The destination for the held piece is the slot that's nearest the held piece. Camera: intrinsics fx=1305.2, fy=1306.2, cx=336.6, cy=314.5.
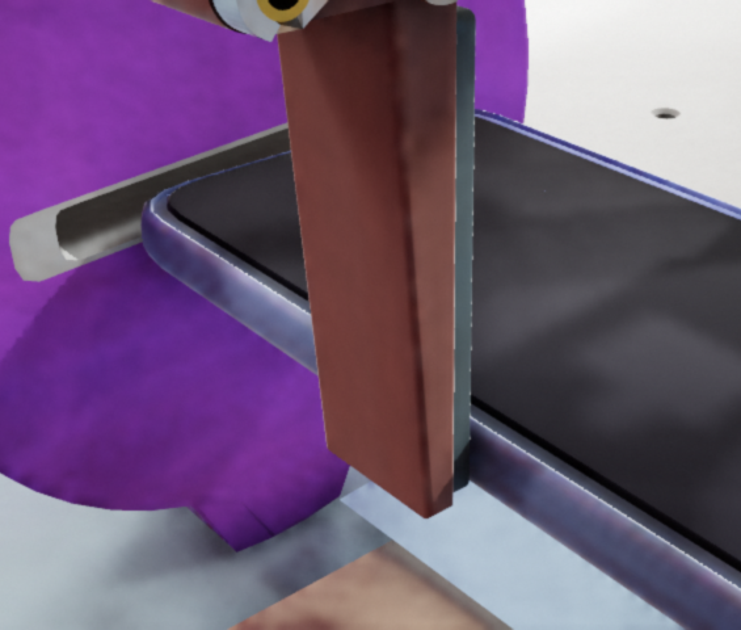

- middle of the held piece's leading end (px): (302, 164)
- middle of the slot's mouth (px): (253, 167)
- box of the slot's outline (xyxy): [59, 88, 418, 255]
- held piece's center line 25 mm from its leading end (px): (387, 207)
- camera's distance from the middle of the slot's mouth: 23.7 cm
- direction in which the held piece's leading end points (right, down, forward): [-0.60, -0.37, 0.71]
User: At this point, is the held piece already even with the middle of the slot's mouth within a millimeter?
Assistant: yes
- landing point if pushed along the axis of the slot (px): (301, 164)
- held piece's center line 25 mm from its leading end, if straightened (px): (389, 208)
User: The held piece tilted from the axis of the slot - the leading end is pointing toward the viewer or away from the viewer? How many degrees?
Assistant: 1° away
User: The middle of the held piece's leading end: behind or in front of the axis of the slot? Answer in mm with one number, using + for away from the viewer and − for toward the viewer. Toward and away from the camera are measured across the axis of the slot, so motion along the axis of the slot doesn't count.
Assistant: +10
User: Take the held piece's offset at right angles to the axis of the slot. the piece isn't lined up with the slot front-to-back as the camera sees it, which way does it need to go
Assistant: forward, toward the camera
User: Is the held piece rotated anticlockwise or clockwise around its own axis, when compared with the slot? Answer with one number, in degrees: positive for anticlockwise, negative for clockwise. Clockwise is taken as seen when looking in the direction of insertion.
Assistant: -3
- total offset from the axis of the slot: 11 mm
